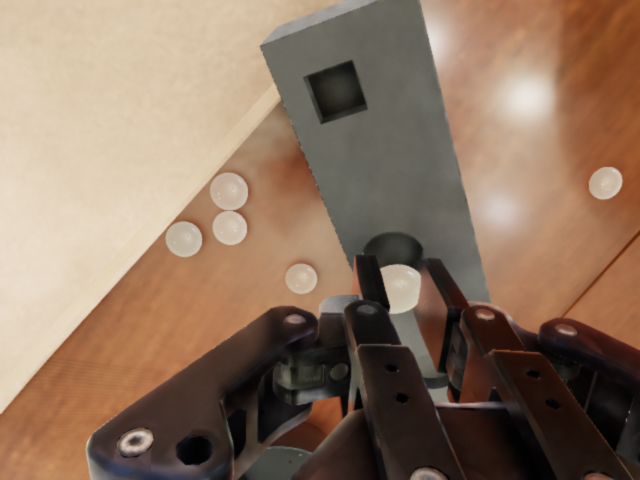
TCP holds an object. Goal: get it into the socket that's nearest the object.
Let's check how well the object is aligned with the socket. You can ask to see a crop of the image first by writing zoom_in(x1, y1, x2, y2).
zoom_in(340, 200, 460, 320)
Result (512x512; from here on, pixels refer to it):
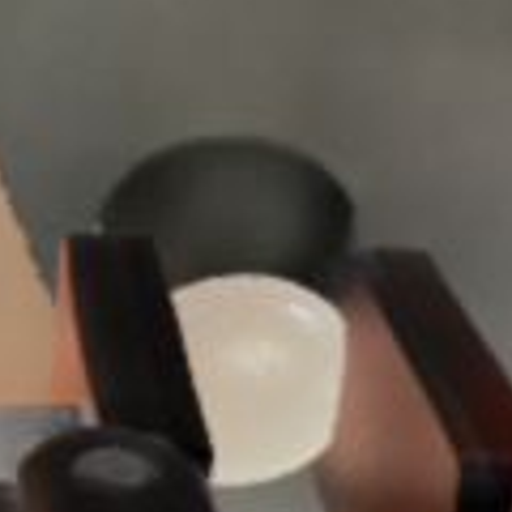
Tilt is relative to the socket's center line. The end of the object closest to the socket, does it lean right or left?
It leans left.
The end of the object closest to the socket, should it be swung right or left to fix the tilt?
It should be swung right.
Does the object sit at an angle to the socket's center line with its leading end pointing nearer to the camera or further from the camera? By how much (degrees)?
5.0° nearer
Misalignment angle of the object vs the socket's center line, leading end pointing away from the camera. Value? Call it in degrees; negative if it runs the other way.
-5.0
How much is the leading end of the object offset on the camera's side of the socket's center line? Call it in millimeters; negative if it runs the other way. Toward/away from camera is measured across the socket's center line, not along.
-2
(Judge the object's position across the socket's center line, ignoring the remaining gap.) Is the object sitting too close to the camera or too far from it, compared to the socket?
Too far
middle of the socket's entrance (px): (225, 243)
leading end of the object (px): (229, 345)
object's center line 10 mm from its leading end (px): (245, 433)
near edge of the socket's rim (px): (222, 132)
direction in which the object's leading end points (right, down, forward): [-0.01, -0.62, 0.79]
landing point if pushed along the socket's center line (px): (226, 259)
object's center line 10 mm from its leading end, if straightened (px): (232, 425)
